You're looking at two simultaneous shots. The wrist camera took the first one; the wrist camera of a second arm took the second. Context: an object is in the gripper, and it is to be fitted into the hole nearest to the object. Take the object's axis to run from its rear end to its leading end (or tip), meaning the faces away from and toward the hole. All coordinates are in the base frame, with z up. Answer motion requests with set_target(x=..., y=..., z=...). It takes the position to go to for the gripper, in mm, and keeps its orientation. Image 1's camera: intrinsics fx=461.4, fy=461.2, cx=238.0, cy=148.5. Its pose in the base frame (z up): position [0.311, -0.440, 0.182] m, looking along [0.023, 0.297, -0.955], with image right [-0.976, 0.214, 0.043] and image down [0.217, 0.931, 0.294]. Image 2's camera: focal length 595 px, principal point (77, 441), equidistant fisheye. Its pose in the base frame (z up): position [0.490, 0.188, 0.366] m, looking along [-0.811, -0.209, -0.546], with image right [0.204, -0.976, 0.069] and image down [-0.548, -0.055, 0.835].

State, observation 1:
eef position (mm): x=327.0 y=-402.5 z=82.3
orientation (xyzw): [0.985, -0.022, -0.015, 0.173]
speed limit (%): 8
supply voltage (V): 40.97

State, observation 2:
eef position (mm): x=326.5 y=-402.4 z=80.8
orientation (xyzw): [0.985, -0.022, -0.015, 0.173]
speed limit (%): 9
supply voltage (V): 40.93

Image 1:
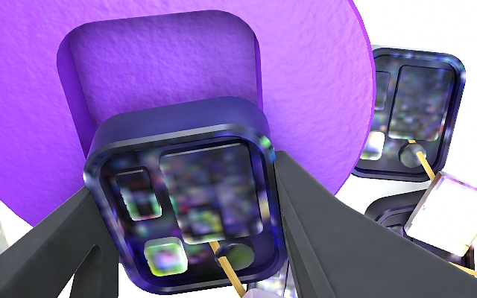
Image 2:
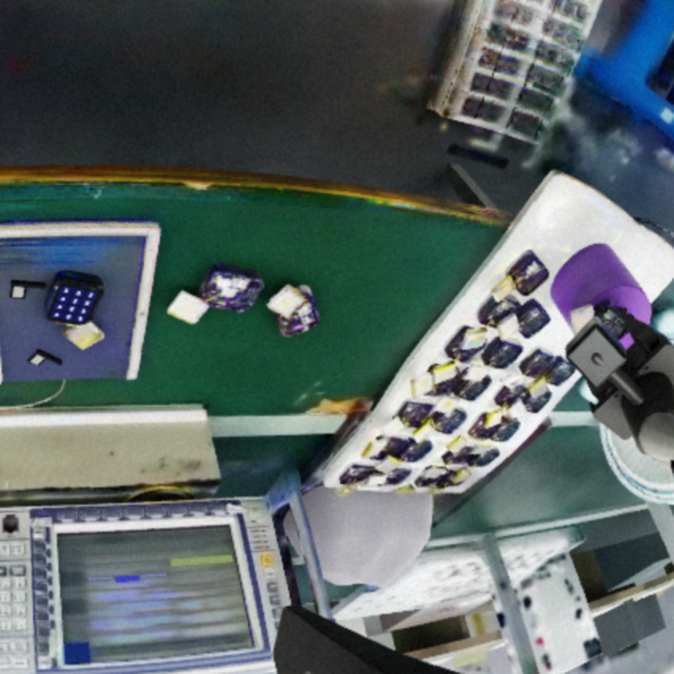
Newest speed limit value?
9%

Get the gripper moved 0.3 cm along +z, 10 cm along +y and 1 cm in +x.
set_target(x=336.5, y=-302.4, z=83.8)
